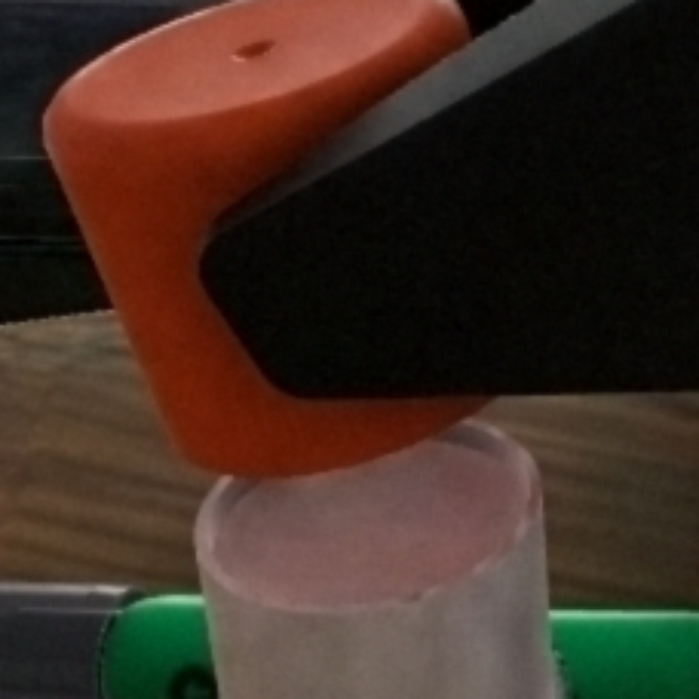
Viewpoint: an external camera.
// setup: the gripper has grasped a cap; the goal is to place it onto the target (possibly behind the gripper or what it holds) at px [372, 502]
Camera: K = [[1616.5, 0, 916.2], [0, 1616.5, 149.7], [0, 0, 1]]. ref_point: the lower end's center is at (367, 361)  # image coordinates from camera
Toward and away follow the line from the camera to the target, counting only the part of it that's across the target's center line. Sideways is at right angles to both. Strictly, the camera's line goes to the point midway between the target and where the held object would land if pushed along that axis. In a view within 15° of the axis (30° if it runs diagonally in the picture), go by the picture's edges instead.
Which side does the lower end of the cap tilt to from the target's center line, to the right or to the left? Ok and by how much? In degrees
12° right

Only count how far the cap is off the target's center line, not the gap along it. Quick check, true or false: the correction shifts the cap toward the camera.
True

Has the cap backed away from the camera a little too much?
Yes
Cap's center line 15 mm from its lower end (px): (296, 166)
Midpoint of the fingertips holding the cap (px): (259, 230)
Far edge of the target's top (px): (363, 412)
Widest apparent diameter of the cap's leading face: 406 px
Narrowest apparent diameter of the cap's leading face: 180 px
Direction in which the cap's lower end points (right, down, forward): [0.15, 0.89, 0.44]
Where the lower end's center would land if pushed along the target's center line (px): (380, 485)
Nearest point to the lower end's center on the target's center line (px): (359, 376)
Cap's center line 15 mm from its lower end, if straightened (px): (346, 160)
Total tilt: 12°
